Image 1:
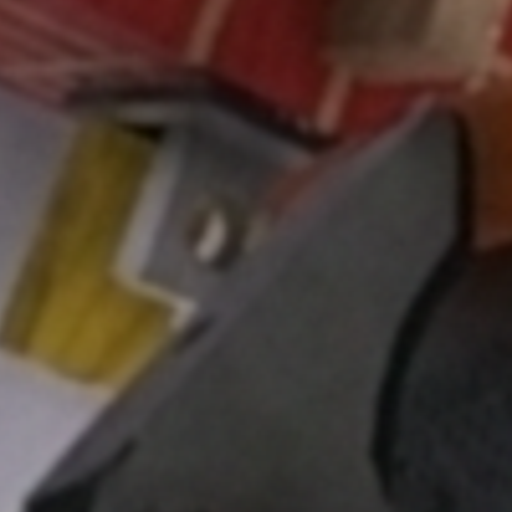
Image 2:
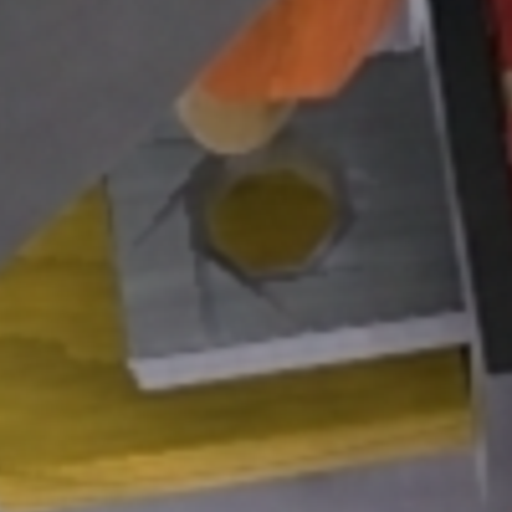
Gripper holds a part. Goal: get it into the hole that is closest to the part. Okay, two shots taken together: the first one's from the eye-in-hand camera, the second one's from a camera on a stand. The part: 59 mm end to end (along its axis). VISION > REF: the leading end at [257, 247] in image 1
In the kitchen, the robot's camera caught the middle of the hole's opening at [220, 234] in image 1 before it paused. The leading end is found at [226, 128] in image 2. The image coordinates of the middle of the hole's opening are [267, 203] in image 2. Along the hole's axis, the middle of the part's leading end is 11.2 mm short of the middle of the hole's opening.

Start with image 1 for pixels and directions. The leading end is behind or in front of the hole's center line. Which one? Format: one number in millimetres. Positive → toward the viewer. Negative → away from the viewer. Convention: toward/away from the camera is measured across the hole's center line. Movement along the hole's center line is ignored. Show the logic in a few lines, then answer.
Image 1: leading end at [257, 247], hole at [220, 234]
Image 2: leading end at [226, 128], hole at [267, 203]
Let g be the gap along the axis, d the offset away from image 1's camera, and s the offset downward in image 1
s ≈ 1.0 mm
In image 1 it looks 4.3 mm out along the axis: 0.5 g + 0.87 d = 4.3
In image 2 it looks 4.3 mm out along the axis: 0.28 g - 0.94 d - 0.19 s = 4.3
Solving: g = 11.1 mm, d = -1.5 mm
Final answer: +1.5
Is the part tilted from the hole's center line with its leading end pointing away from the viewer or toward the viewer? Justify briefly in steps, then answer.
Leading end at [257, 247]
30 mm back along its center line: [399, 195]
If it were straight, that would be at [418, 265]
The difference has a component of 21.1 px toward the viewer
At about 8.33 px/mm, that's 21.1 / 8.33 = 2.5 mm
Its tail end leans asin(2.5 / 30) = 5° that way, so its leading end points away from the viewer
Final answer: away
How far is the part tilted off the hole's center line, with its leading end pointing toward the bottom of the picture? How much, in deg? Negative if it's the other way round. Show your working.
Leading end at [257, 247]
30 mm back along its center line: [399, 195]
If it were straight, that would be at [418, 265]
The difference has a component of 67.4 px toward the top of the picture
At about 10.38 px/mm, that's 67.4 / 10.38 = 6.5 mm
Its tail end leans asin(6.5 / 30) = 13° that way, so its leading end points toward the bottom of the picture
Final answer: +13
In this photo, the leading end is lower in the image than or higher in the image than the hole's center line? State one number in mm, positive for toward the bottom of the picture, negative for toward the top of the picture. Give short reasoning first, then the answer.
Leading end at [257, 247], hole at [220, 234]
Gap along the axis ≈ 11.2 mm
Pushed straight in, it lands at [208, 241]
Its miss has a component of 8.5 px toward the bottom of the picture
Scale that way ≈ 8.51 px/mm
Offset = 8.5 / 8.51 = 1.0 mm
Final answer: +1.0
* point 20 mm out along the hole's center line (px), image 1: [312, 244]
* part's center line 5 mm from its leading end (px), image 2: [235, 85]
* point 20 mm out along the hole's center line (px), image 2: [243, 93]
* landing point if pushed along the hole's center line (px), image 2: [241, 188]
